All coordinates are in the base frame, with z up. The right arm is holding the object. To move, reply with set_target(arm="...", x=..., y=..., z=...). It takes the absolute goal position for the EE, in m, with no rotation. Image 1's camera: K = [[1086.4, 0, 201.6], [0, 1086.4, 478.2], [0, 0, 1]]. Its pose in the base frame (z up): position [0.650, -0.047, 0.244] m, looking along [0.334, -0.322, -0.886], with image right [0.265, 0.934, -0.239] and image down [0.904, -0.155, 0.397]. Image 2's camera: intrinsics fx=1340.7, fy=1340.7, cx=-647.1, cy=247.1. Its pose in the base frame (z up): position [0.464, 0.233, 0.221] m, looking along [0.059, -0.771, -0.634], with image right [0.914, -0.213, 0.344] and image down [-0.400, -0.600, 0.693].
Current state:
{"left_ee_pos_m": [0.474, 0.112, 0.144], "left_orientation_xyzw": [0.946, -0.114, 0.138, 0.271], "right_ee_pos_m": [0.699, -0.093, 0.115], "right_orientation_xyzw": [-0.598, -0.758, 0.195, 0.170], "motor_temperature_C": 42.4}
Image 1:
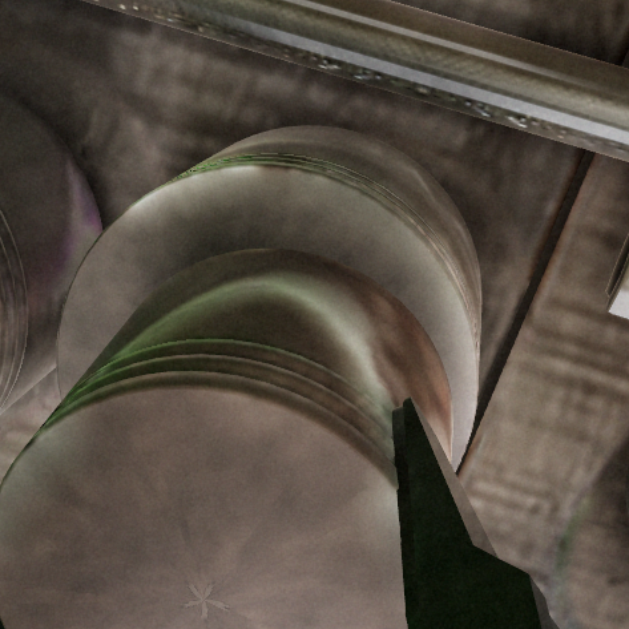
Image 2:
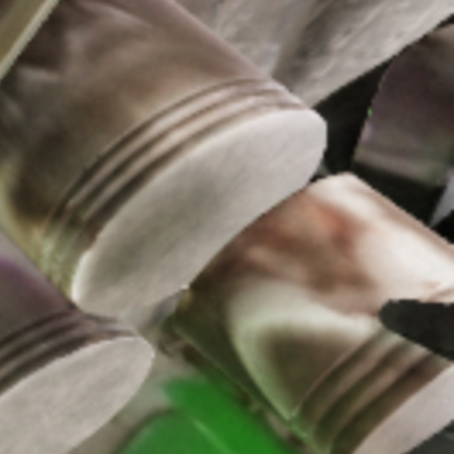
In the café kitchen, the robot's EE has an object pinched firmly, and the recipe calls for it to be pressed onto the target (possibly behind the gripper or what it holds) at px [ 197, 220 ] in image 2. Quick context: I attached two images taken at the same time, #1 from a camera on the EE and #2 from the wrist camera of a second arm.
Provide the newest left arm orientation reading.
[0.946, -0.114, 0.138, 0.271]

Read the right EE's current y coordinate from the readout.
-0.093 m

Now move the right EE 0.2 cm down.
set_target(arm="right", x=0.699, y=-0.093, z=0.113)
